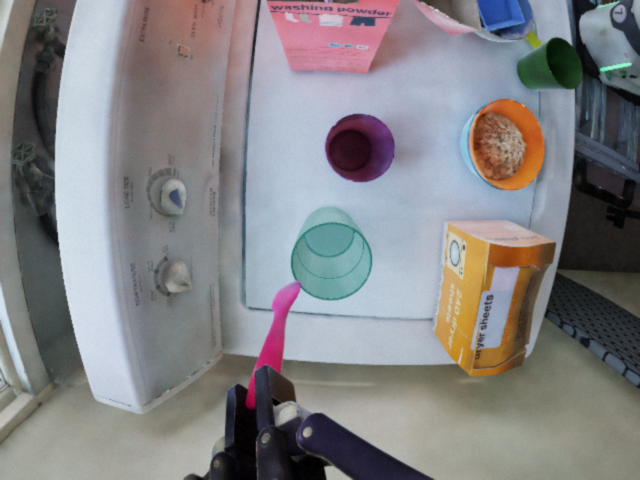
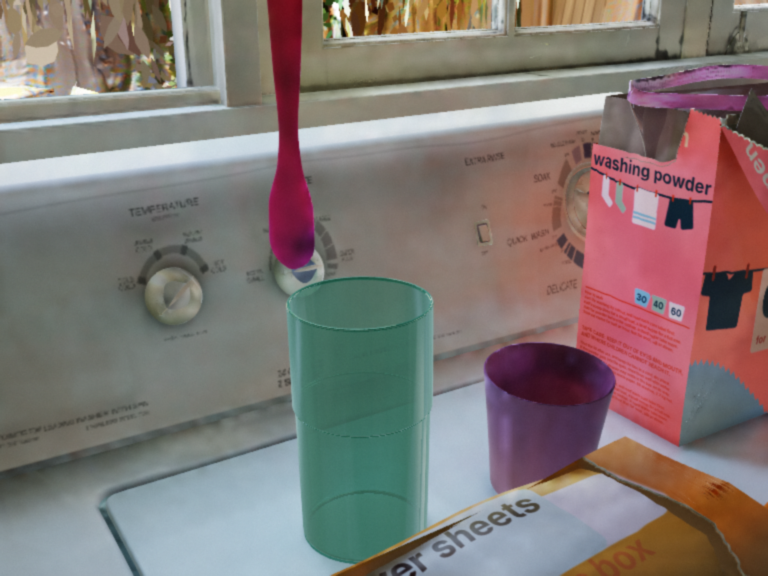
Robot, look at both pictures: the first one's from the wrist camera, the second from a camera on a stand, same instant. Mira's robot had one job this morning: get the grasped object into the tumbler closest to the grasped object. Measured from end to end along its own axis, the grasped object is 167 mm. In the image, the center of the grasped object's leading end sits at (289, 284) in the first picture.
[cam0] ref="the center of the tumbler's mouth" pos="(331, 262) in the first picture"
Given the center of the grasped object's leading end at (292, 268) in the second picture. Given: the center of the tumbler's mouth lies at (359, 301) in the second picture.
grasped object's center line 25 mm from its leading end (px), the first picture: (286, 294)
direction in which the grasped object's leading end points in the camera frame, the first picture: [0.00, -0.21, 0.98]
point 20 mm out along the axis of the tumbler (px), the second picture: (359, 265)
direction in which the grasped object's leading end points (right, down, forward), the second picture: [0.00, 0.94, 0.35]
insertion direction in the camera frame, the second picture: [0.01, 0.94, 0.34]
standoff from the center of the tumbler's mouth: 11.4 mm
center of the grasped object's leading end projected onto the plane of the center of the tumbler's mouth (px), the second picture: (293, 288)
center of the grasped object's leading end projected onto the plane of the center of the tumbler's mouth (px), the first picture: (290, 280)
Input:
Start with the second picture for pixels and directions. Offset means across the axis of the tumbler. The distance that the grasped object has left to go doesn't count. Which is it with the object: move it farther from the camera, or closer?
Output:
Move it closer to the camera, 24.5 mm.
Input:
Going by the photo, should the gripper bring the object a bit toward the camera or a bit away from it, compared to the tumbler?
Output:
A bit toward the camera, 24.5 mm.
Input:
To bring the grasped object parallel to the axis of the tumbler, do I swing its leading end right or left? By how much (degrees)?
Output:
right, 1°
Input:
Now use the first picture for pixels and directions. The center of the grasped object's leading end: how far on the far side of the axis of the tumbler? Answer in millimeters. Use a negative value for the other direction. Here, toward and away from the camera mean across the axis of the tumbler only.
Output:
23.0
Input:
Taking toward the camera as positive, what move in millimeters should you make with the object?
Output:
23.0 mm
